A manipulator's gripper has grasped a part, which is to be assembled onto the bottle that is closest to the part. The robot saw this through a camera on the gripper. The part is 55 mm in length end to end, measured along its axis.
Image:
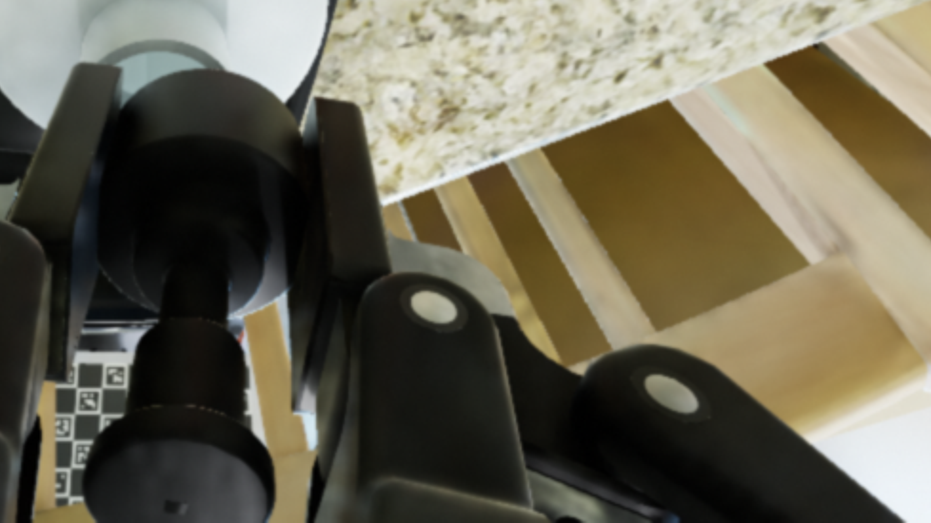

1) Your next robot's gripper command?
Swing the part's back end 7° to the right and 7° away from the viewer, pivoting on its leading end. Shift the part 6.4 mm to the left and 2.4 mm toward the viewer. Then push it straight on.
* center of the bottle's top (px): (158, 110)
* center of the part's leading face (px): (206, 155)
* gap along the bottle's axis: 8.8 mm
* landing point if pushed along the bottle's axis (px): (201, 119)
